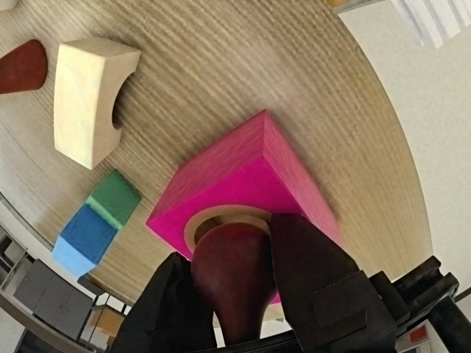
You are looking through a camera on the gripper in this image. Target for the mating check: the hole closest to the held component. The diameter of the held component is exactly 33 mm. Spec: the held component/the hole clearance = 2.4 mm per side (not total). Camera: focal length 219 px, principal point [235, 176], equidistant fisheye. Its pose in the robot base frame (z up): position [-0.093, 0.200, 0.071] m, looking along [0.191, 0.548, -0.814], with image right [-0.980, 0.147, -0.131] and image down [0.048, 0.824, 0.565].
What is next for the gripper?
Swing the held component's back end 8° left and 12° to the far side, pivoting on its leading end. Shift the held component 3 mm to the far side. Then guide it straight in.

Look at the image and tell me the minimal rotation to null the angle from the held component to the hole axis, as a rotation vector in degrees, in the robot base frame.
[-9, 11, 0]

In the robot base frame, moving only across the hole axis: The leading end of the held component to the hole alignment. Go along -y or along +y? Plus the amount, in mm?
+y, 3 mm

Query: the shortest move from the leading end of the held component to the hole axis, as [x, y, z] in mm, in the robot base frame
[0.0, 3.3, 0.0]

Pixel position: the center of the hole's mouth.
[239, 247]

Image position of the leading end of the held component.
[237, 250]

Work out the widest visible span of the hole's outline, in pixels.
93 px

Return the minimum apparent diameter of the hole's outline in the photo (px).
55 px

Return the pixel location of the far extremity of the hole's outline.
[235, 270]

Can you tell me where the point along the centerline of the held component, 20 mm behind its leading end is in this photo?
[239, 292]

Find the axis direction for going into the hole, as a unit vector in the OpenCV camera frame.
[0.13, -0.57, 0.81]

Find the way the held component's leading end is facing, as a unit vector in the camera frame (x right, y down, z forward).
[-0.03, -0.41, 0.91]

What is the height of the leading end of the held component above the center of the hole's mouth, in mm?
4 mm

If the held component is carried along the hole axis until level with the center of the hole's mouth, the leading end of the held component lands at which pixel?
[238, 242]
